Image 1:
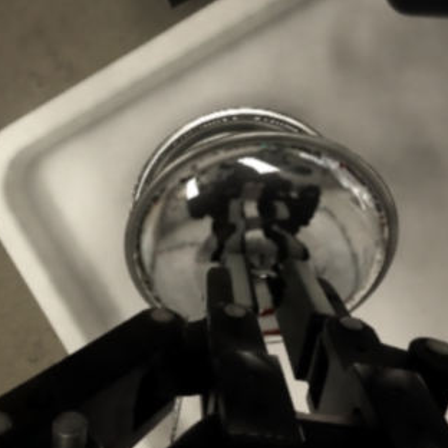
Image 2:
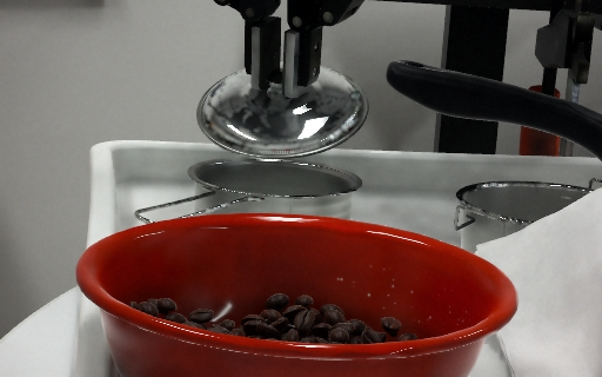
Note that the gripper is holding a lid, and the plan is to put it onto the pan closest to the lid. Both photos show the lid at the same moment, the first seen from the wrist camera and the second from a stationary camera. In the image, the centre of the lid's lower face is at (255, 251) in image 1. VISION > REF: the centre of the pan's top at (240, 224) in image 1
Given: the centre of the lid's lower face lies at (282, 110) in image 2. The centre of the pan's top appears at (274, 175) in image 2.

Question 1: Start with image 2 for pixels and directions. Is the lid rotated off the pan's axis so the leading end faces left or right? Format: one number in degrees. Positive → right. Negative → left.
6

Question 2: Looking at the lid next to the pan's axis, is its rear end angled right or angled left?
left

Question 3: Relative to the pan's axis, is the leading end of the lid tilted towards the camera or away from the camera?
away

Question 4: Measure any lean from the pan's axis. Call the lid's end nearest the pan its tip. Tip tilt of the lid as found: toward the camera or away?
As found, the tip is tilted 24° away from the camera.

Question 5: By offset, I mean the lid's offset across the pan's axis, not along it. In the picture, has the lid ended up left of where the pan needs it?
No

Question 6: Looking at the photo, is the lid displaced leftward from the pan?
No

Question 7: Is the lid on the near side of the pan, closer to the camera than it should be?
Yes

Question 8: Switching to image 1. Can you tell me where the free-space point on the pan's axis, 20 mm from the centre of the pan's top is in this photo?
(243, 233)

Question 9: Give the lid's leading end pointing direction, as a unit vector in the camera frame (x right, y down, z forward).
[0.08, -0.59, 0.80]

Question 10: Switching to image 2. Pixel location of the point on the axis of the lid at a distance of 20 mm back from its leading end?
(280, 80)

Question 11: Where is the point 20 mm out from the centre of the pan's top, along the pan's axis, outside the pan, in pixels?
(277, 140)

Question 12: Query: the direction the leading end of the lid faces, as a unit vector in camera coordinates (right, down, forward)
[0.05, 0.80, 0.60]

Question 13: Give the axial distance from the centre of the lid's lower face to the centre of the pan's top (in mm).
37.7 mm

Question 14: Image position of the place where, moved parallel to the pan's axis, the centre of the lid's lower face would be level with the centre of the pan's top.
(278, 177)

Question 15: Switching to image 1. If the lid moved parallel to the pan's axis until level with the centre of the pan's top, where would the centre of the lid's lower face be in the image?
(248, 231)

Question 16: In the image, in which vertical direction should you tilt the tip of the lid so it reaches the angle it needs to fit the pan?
Down

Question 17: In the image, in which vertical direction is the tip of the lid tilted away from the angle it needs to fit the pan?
Up
